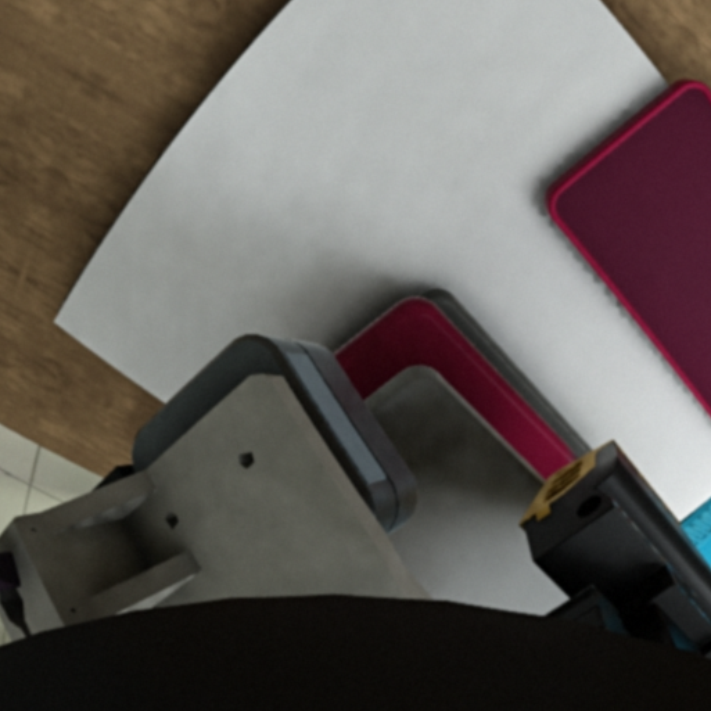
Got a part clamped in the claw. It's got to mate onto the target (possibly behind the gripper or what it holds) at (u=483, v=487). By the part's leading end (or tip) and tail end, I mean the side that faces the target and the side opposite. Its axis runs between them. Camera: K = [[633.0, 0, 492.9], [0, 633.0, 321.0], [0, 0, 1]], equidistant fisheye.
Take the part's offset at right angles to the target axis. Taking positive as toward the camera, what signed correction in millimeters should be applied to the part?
-7.9 mm
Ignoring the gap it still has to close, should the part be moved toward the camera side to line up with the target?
No
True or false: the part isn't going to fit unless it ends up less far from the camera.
False
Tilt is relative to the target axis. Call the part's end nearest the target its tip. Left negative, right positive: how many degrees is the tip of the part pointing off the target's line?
-5°
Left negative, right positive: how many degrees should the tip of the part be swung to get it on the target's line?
5°
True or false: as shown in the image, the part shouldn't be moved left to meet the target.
True
